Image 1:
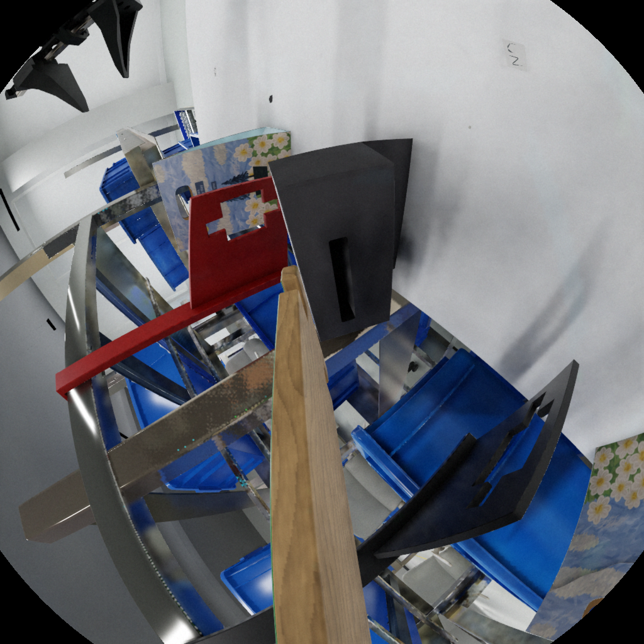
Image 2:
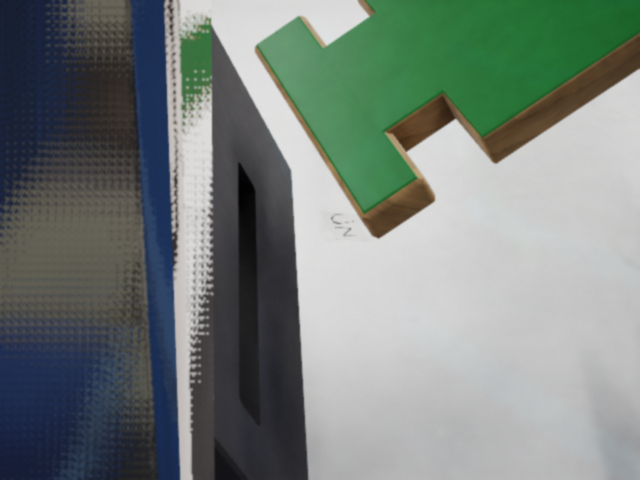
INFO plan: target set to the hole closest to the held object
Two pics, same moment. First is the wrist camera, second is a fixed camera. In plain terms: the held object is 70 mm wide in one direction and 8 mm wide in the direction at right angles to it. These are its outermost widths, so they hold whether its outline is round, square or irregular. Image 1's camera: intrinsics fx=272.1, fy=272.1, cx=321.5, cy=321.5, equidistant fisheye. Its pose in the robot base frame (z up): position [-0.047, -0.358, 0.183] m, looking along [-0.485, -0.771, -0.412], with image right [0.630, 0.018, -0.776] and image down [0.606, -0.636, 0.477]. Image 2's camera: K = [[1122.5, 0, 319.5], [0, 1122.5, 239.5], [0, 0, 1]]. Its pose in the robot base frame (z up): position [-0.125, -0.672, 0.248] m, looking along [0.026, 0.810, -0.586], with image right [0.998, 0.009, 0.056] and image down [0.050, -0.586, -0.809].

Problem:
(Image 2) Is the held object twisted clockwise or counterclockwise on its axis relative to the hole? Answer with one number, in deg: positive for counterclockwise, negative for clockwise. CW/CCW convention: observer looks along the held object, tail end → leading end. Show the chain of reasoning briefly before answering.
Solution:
Across its leading end, its midline runs from (298, 122) to (316, 147)
Matched to the hole, that would run from (298, 122) to (316, 147)
So it's rolled about 0°
Final answer: 0

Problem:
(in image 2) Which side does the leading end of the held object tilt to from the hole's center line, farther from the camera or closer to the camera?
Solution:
Closer

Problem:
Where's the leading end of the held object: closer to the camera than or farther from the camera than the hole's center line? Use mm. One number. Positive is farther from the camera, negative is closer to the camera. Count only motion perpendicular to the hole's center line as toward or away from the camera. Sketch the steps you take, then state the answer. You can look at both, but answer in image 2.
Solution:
Image 2: leading end at (307, 135), hole at (248, 282)
Image 1: leading end at (306, 324), hole at (344, 285)
Let g be the gap along the axis, d the offset away from image 2's camera, and s the offset downward in image 2
s ≈ -26.3 mm
In image 2 it looks 20.6 mm out along the axis: 0.96 g + 0.29 d + 0.02 s = 20.6
In image 1 it looks -26.8 mm across the axis (right is positive): 0.81 d + 0.59 s = -26.8
Solving: g = 26.2 mm, d = -13.9 mm
Final answer: -13.9

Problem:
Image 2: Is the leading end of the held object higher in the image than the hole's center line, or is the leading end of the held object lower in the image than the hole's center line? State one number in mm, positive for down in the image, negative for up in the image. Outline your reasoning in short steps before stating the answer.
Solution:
Leading end at (307, 135), hole at (248, 282)
Gap along the axis ≈ 26.1 mm
Pushed straight in, it lands at (193, 173)
Its miss has a component of 120.8 px up in the image
Scale that way ≈ 4.59 px/mm
Offset = 120.8 / 4.59 = 26.3 mm
Final answer: -26.3

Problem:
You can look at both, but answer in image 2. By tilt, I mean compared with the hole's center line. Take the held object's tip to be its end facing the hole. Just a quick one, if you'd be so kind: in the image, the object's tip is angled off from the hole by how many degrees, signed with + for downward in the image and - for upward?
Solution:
+16°

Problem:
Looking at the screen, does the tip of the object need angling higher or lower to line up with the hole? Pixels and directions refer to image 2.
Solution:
Higher

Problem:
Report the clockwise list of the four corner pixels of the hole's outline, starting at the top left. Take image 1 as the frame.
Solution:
(328, 241), (347, 236), (355, 318), (341, 322)

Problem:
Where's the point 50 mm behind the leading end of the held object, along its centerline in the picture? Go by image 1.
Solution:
(313, 395)

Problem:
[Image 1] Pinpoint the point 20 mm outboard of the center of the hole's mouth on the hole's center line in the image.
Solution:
(354, 308)

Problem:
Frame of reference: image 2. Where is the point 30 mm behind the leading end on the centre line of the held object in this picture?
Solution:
(429, 53)

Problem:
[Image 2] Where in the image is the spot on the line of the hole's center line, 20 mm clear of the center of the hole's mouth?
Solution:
(331, 257)

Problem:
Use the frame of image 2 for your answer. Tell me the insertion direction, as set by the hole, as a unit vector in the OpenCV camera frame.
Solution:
[-0.93, 0.29, 0.22]

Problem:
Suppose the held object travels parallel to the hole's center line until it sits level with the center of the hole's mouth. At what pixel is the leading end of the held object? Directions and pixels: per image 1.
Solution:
(297, 291)

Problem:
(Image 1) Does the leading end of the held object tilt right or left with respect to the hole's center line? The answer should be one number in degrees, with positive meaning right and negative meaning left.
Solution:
4

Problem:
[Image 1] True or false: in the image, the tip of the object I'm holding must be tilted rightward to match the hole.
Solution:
False
